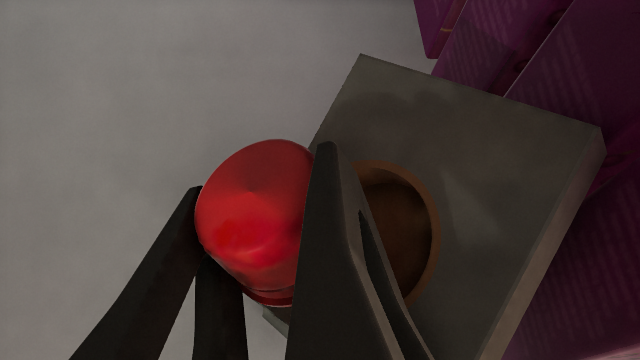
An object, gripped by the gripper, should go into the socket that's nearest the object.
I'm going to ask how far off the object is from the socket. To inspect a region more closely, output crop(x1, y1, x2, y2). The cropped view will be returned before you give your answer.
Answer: crop(200, 20, 540, 360)
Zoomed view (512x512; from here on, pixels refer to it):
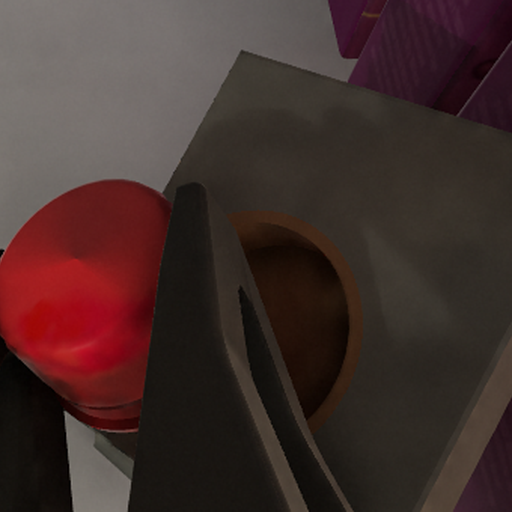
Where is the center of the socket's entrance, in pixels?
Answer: (236, 332)
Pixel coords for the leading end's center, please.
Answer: (145, 333)
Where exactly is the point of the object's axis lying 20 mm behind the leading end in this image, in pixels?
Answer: (80, 263)
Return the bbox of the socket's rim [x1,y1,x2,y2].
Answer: [138, 222, 349, 451]
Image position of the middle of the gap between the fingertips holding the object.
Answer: (106, 237)
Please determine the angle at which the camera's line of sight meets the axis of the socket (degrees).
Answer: 30°
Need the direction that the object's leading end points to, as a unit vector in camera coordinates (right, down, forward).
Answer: [0.42, 0.55, 0.72]
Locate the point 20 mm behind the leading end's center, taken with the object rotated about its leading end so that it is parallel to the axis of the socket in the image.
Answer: (67, 298)
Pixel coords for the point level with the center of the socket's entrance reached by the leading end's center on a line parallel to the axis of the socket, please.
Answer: (196, 356)
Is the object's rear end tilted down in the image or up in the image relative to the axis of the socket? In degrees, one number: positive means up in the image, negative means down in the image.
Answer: 14
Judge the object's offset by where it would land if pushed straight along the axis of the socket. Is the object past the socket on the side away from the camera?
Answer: Yes
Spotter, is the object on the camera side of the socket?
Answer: No
